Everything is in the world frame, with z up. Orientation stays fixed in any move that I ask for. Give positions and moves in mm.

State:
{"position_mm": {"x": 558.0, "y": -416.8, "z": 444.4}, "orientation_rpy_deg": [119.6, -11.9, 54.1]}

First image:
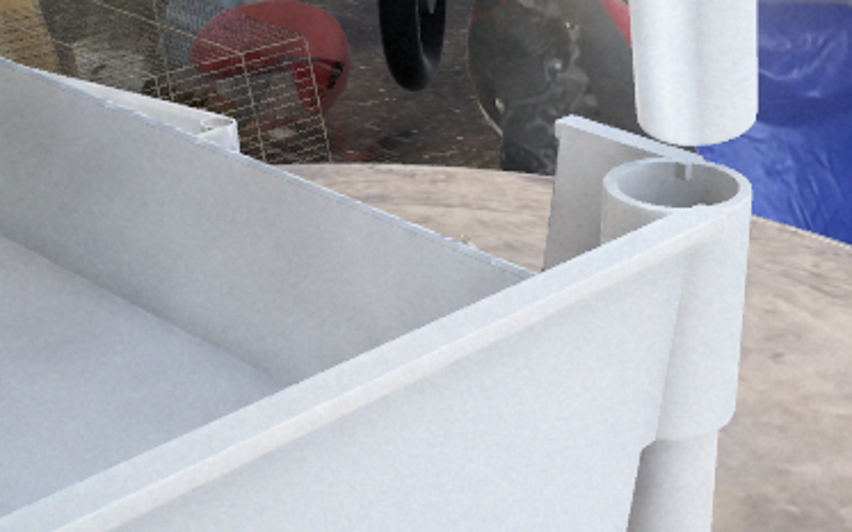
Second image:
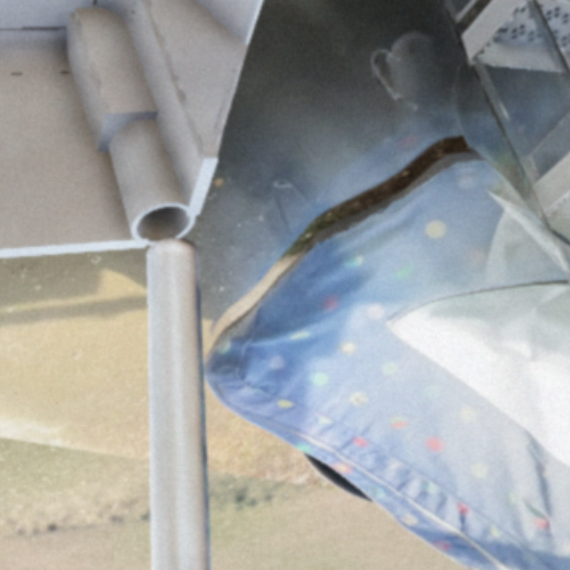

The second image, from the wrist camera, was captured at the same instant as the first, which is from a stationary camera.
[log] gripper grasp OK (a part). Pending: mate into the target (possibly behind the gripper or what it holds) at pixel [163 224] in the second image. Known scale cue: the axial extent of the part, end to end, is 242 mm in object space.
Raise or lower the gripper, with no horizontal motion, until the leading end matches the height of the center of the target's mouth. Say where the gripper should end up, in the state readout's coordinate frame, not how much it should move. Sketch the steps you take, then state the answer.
Now at {"x": 558.0, "y": -416.8, "z": 444.4}
Move by {"x": 0.0, "y": 0.0, "z": -8.6}
x: 558.0 + 0.0 = 558.0
y: -416.8 + 0.0 = -416.8
z: 444.4 - 8.6 = 435.8
Answer: {"x": 558.0, "y": -416.8, "z": 435.8}

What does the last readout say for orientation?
[119.6, -11.9, 54.1]

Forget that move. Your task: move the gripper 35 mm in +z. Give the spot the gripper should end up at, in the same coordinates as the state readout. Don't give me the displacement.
{"x": 558.0, "y": -416.8, "z": 479.4}
